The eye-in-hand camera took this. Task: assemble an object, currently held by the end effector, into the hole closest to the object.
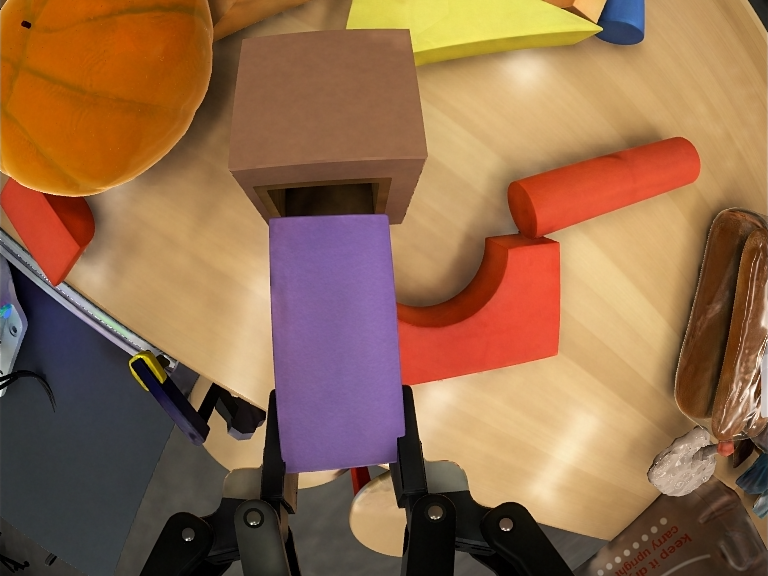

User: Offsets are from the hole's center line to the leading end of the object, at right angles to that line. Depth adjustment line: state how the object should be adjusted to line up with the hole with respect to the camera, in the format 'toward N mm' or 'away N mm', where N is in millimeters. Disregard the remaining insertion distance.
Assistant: away 7 mm
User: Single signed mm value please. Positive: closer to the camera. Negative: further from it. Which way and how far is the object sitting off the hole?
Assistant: 7
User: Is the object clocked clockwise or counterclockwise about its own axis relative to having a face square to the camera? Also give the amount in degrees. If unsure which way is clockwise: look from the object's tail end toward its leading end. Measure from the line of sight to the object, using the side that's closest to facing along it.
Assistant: Clockwise, 3 deg
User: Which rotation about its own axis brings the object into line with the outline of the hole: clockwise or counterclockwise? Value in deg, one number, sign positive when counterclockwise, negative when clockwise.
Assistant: 7
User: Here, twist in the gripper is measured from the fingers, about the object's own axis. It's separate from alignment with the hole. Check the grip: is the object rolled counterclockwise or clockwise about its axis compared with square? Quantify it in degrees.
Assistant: Clockwise, 6 deg
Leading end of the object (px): x=326, y=232
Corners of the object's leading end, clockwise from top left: x=268, y=216, x=389, y=212, x=370, y=245, x=278, y=249
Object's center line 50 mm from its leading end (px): x=336, y=379
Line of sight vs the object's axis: 73 deg
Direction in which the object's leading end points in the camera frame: [-0.08, -0.99, 0.15]
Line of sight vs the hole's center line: 70 deg
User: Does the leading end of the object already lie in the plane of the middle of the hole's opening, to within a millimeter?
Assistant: No
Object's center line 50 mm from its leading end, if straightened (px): x=335, y=379
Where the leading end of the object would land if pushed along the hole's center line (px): x=325, y=199
